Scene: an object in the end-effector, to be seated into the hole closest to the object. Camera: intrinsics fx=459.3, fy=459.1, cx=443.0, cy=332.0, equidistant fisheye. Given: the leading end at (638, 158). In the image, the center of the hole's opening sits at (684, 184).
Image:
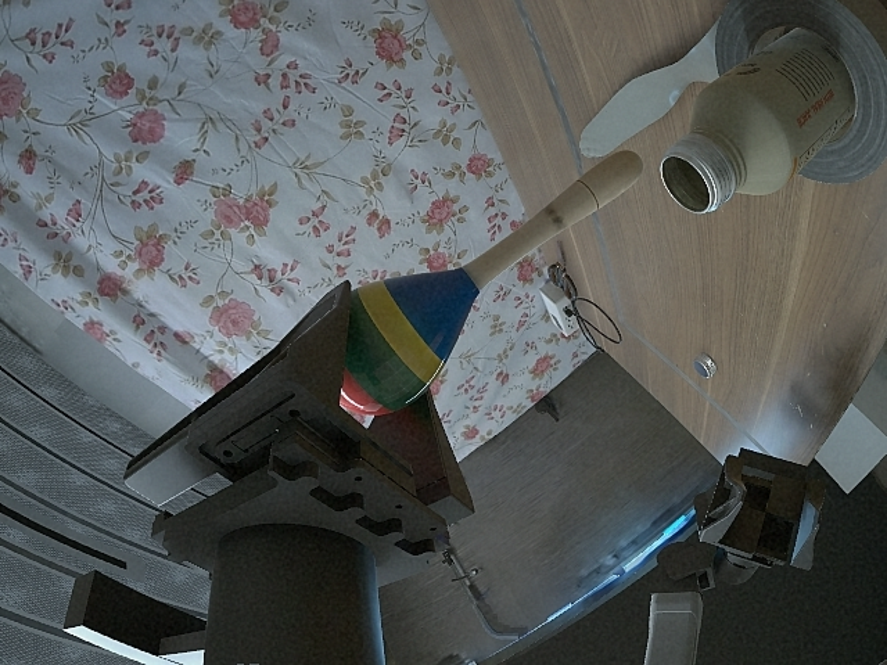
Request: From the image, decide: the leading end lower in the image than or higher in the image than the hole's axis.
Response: higher

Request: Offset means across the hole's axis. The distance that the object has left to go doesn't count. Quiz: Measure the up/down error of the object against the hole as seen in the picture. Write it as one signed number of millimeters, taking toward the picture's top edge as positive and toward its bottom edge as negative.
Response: +23.1 mm

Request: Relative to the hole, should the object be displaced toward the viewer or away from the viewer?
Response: Toward the viewer

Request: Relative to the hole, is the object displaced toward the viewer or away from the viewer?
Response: Away from the viewer

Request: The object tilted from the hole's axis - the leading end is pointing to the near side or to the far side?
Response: near side

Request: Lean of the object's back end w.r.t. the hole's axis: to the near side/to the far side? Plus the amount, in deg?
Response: 4.2° to the far side

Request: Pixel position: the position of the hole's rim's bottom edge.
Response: (702, 210)

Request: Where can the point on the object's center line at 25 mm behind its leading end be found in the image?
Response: (601, 184)

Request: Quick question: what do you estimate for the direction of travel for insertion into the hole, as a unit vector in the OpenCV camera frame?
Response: [0.80, -0.60, 0.01]

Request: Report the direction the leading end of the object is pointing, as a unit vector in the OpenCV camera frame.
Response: [0.80, -0.59, -0.06]

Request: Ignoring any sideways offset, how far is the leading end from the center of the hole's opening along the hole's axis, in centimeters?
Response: 0.86 cm

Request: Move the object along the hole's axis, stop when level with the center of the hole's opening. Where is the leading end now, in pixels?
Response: (650, 149)
